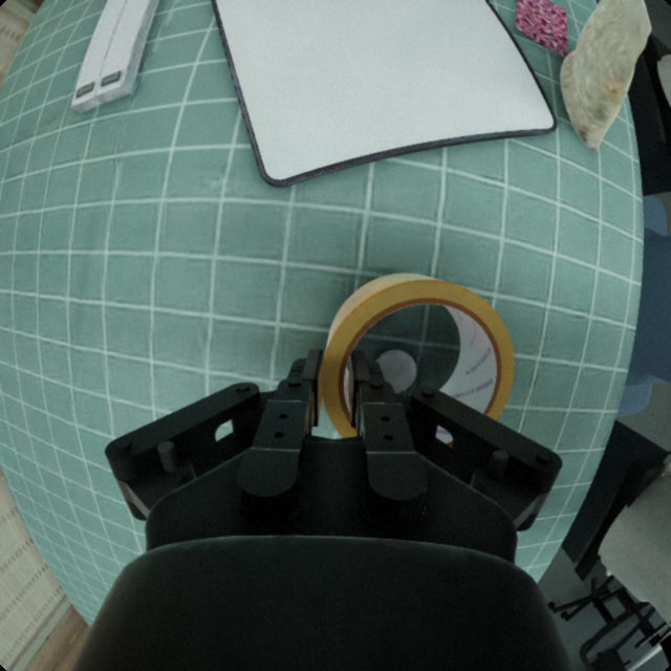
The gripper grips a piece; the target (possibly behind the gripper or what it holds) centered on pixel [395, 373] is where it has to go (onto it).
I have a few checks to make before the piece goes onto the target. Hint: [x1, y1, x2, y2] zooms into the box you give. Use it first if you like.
[300, 200, 560, 460]
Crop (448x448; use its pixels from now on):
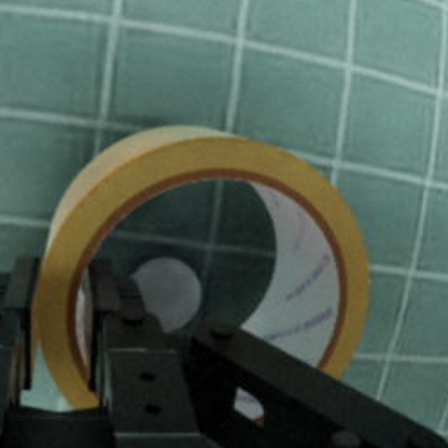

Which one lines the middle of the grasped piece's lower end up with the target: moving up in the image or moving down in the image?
Down

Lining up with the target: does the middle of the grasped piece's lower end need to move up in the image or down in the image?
Down

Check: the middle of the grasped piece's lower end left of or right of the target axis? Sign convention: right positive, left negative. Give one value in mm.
4.2

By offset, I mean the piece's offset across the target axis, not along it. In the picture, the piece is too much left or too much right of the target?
Too much right

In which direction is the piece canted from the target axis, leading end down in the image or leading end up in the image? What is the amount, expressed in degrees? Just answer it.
Up, 4°

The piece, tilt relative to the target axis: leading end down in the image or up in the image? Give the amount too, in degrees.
Up, 4°
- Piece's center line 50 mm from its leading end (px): (210, 310)
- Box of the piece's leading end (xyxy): [48, 126, 302, 375]
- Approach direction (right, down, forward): [0.01, -0.18, 0.98]
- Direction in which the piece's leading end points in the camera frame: [0.03, -0.24, 0.97]
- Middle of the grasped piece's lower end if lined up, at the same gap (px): (166, 300)
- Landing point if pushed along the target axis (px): (177, 256)
